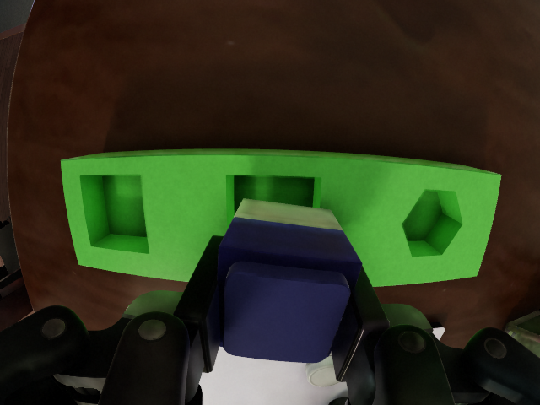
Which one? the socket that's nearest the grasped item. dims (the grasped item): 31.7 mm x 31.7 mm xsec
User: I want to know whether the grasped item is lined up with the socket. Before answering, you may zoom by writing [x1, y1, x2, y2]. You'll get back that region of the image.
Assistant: [140, 110, 420, 390]
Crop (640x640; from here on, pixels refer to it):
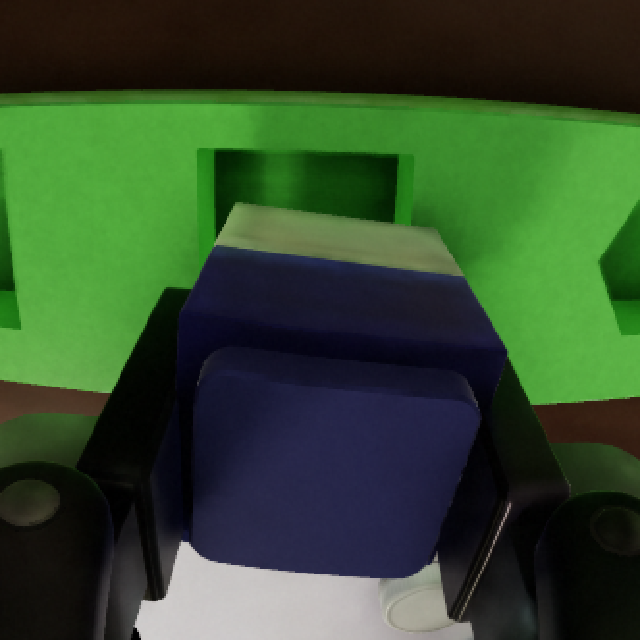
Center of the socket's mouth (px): (302, 256)
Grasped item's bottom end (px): (322, 307)
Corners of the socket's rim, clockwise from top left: (196, 148), (415, 155), (398, 351), (201, 345)
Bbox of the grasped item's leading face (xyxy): [219, 201, 436, 396]
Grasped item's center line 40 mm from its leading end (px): (324, 470)
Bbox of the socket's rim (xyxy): [196, 148, 415, 351]
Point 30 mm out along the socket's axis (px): (297, 340)
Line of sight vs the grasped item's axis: 25 degrees
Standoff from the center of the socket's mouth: 3.0 mm
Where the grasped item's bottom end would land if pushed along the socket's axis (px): (322, 300)
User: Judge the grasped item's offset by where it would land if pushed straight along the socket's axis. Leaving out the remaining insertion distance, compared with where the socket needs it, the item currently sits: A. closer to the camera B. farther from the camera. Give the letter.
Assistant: B
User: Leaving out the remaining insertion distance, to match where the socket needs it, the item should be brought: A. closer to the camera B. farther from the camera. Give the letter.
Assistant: A
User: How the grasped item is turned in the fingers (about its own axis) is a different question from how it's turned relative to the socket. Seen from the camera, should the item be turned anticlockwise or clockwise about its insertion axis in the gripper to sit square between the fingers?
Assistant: Anticlockwise
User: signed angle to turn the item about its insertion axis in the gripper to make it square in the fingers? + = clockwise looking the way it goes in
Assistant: -3°
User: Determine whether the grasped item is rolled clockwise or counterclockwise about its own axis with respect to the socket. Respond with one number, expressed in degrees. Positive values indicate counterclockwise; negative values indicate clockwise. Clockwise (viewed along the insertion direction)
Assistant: -6
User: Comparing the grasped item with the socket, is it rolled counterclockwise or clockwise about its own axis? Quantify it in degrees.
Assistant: Clockwise, 6 degrees
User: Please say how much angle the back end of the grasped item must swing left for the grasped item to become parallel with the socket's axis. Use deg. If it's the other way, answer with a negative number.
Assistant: 0
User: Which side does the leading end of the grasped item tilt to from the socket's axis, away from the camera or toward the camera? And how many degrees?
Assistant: Toward, 1 degree
